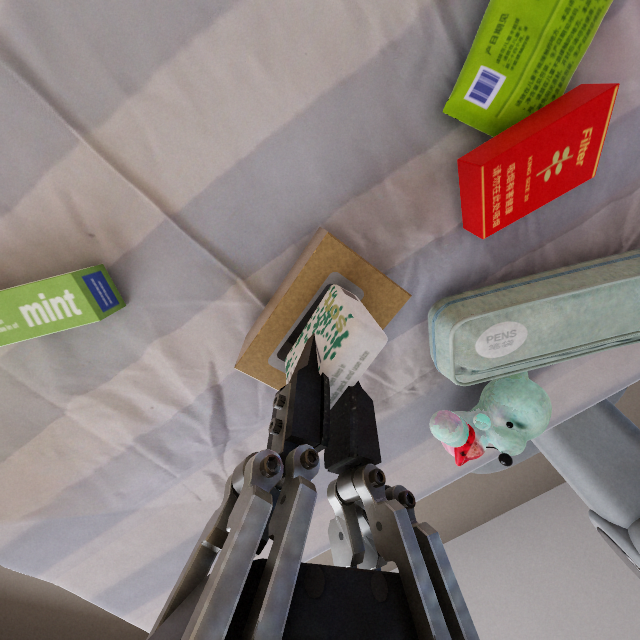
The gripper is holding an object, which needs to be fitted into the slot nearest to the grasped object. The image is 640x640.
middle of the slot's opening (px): [314, 329]
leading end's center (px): [319, 328]
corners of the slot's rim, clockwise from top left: [329, 281], [356, 300], [301, 370], [274, 356]
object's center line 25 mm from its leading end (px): [326, 351]
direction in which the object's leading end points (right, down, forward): [-0.15, -0.44, 0.89]
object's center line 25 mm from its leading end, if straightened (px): [323, 348]
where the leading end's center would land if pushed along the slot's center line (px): [318, 323]

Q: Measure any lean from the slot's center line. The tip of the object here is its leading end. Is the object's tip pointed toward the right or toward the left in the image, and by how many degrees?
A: Toward the left, 3°

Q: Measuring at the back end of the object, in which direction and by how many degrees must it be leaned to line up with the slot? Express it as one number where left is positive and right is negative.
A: +3°

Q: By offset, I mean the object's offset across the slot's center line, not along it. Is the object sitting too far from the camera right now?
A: No

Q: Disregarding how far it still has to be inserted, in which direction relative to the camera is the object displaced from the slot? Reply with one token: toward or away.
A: toward

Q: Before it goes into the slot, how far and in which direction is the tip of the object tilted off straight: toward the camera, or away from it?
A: 5° toward the camera

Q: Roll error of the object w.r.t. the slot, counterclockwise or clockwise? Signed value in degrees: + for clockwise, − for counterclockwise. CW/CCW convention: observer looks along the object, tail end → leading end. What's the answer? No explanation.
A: -5
